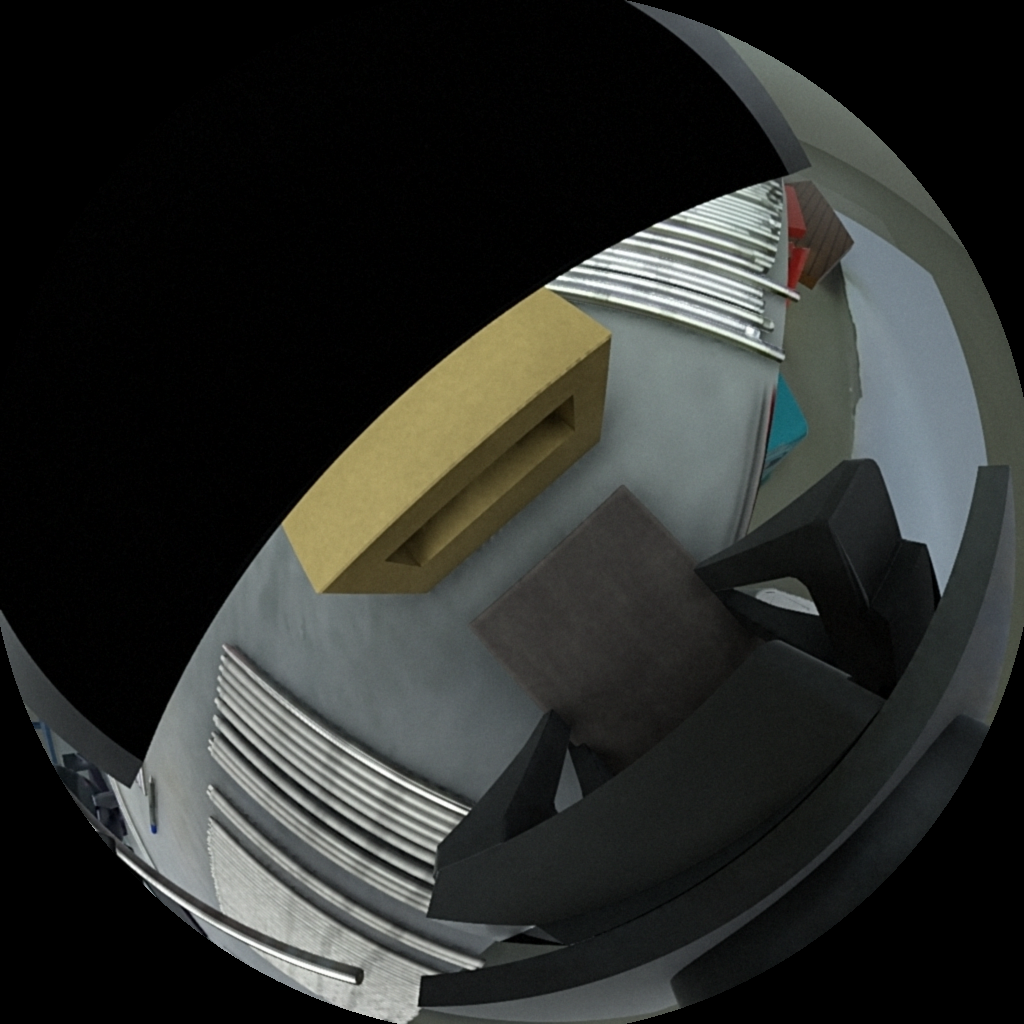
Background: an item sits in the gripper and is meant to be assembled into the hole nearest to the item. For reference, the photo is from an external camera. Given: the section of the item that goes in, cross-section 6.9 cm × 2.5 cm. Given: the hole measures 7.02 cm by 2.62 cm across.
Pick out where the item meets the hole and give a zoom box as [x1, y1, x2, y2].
[190, 300, 780, 890]
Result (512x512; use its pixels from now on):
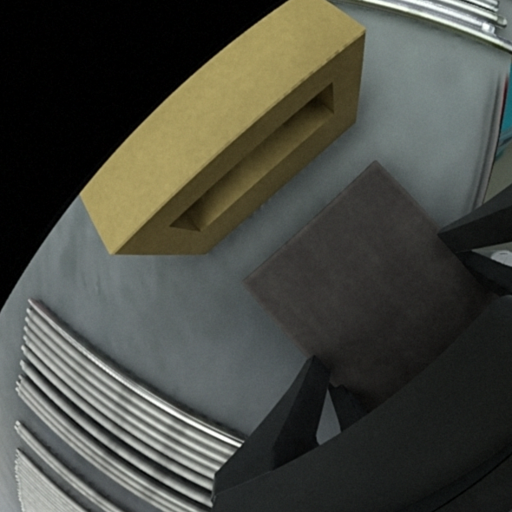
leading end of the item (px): x=311, y=224
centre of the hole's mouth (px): x=259, y=164
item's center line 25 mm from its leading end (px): x=353, y=270
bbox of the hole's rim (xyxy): [168, 81, 334, 231]
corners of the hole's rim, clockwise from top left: x=168, y=226, x=332, y=81, x=334, y=114, x=201, y=231
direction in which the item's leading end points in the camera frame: [-0.65, -0.71, 0.28]
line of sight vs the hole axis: 69°
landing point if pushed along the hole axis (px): x=272, y=180
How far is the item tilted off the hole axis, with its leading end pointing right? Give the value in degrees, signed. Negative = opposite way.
-1
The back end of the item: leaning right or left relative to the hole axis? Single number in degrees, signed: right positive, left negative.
1
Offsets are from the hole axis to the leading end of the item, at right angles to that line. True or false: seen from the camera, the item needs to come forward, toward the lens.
True
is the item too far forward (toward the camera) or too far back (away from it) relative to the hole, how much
too far back, 24.9 mm
